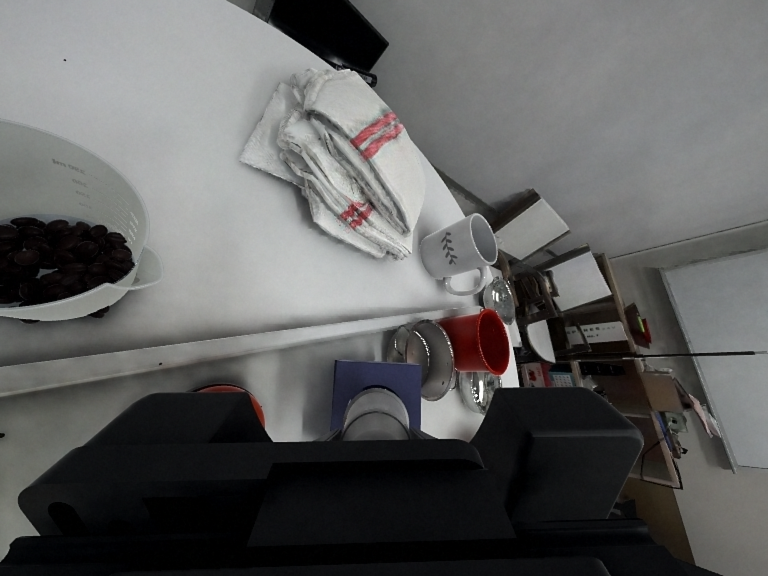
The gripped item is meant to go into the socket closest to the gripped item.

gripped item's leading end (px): [376, 422]
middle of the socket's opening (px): [375, 417]
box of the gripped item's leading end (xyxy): [343, 387, 408, 459]
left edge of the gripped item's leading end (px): [343, 422]
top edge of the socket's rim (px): [375, 384]
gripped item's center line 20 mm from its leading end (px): [376, 431]
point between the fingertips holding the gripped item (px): [373, 434]
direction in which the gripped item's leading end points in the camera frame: [-0.03, 0.24, 0.97]
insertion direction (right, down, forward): [-0.03, 0.25, 0.97]
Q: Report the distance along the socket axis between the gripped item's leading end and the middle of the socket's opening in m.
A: Hard to tell when looking along the axis: about 0.028 to 0.052 m. A side view would help.
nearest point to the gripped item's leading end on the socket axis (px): [375, 428]
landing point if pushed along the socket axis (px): [376, 412]
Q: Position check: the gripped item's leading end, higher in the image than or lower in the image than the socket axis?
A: higher
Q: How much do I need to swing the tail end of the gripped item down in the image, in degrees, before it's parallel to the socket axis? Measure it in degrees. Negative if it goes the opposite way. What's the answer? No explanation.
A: -1
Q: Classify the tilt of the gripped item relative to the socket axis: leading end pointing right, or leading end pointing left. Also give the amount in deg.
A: 0°
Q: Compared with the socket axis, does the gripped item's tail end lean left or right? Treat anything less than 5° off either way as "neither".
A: neither
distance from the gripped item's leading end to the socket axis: 0.004 m
